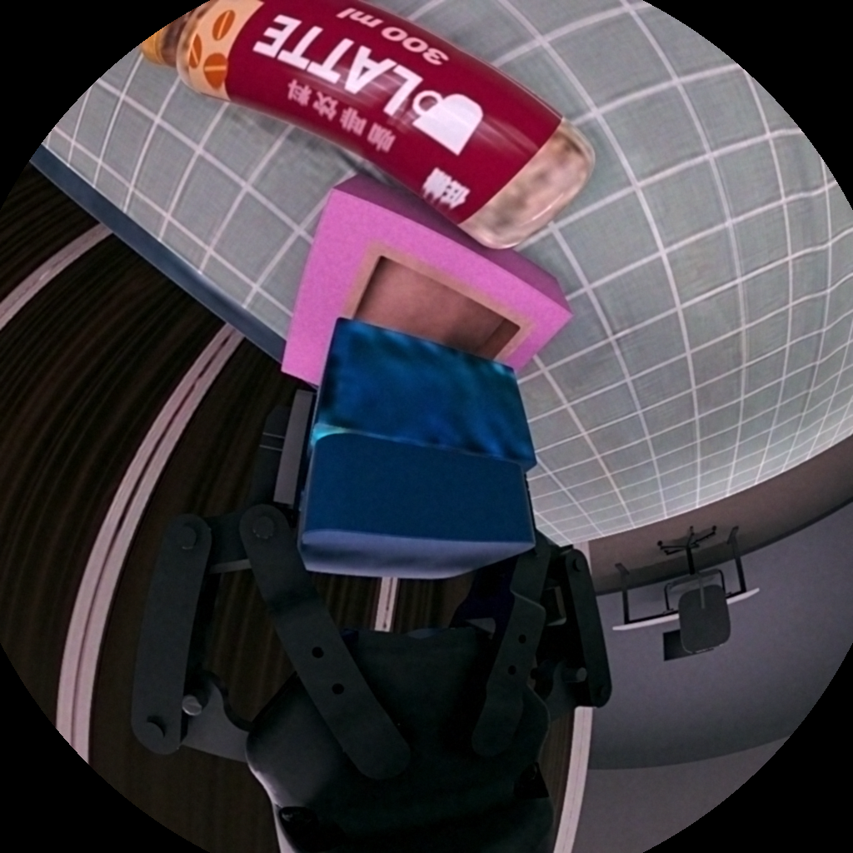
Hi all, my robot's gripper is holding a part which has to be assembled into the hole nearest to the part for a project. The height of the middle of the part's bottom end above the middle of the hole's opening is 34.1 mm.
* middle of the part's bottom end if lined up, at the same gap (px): (408, 399)
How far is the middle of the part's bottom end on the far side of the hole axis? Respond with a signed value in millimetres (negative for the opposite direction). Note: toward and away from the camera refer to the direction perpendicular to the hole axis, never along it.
1
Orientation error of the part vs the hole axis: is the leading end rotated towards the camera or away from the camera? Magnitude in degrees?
towards, 2.8 degrees
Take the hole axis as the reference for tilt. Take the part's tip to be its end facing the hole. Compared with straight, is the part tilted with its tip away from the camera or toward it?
It's tilted with its tip toward the camera.
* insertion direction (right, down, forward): [0.10, -0.78, 0.62]
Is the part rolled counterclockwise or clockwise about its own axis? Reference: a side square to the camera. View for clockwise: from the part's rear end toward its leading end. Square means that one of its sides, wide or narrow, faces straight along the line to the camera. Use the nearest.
clockwise
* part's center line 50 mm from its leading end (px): (400, 527)
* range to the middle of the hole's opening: 15.1 cm
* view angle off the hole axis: 38.3 degrees
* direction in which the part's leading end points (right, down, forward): [-0.04, -0.83, 0.56]
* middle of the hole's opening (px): (418, 345)
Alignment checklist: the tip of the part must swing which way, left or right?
right
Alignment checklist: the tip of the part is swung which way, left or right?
left
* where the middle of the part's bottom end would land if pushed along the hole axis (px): (412, 345)
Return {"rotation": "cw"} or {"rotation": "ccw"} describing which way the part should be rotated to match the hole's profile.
{"rotation": "cw"}
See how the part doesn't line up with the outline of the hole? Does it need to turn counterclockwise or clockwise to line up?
clockwise
